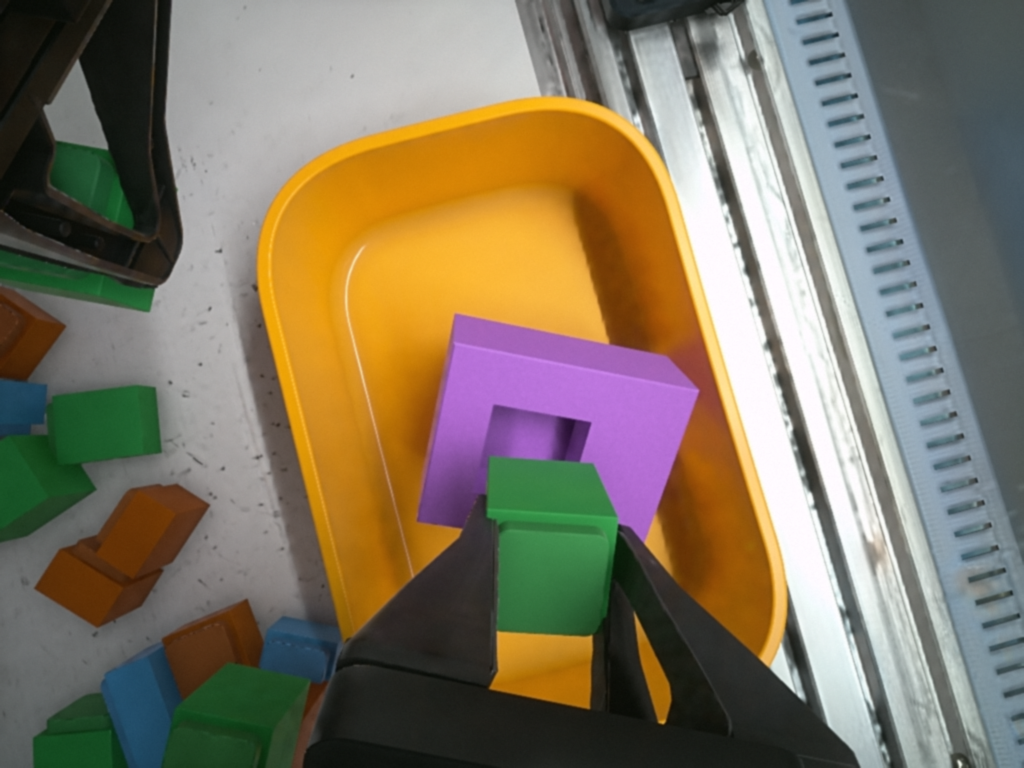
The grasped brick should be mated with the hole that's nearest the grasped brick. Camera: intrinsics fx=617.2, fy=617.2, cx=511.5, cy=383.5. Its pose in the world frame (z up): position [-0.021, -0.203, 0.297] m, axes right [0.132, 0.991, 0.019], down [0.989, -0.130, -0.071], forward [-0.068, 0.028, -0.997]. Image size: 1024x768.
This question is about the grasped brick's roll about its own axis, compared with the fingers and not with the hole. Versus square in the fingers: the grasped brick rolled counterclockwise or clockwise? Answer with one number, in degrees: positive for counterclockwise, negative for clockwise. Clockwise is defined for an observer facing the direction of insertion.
+9
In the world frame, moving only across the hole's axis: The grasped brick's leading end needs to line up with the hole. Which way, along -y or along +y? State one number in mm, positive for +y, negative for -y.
+1.4
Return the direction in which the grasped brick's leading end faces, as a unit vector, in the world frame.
[-0.28, 0.03, -0.96]
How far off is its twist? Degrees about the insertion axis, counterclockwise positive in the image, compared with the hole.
+8
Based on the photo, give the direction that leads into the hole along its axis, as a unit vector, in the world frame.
[-0.43, 0.00, -0.90]
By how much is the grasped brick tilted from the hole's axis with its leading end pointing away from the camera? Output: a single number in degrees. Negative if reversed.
+9
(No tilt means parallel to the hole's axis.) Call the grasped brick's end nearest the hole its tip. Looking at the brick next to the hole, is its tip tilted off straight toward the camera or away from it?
Its tip is tilted off away from the camera.
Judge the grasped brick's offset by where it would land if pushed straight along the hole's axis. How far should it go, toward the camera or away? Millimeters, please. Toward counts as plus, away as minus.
+2.8 mm
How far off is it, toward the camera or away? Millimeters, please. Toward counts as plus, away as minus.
-2.8 mm
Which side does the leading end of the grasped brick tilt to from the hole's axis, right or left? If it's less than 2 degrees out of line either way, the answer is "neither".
neither
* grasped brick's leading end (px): [536, 508]
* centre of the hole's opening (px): [531, 457]
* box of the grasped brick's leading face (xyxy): [481, 455, 594, 559]
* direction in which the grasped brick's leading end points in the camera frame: [-0.03, -0.22, 0.98]
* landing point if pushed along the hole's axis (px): [528, 465]
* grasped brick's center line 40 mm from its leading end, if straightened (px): [555, 599]
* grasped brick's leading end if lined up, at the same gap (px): [540, 500]
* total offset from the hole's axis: 3.2 mm
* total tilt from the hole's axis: 9 degrees
